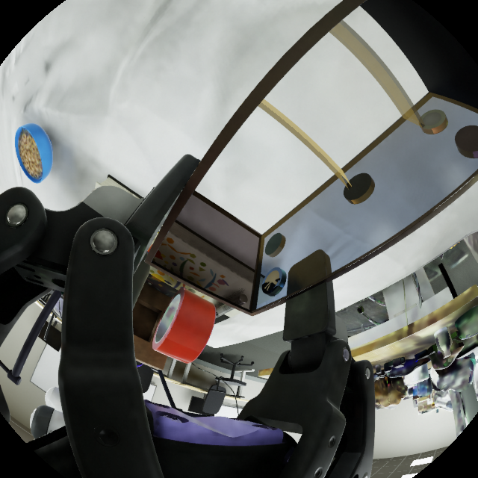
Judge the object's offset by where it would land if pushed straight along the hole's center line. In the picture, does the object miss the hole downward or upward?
It misses downward in the picture.
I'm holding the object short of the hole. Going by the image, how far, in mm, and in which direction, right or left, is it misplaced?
3 mm, left
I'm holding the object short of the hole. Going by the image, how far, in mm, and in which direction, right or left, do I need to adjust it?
3 mm, right
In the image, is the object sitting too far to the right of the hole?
No
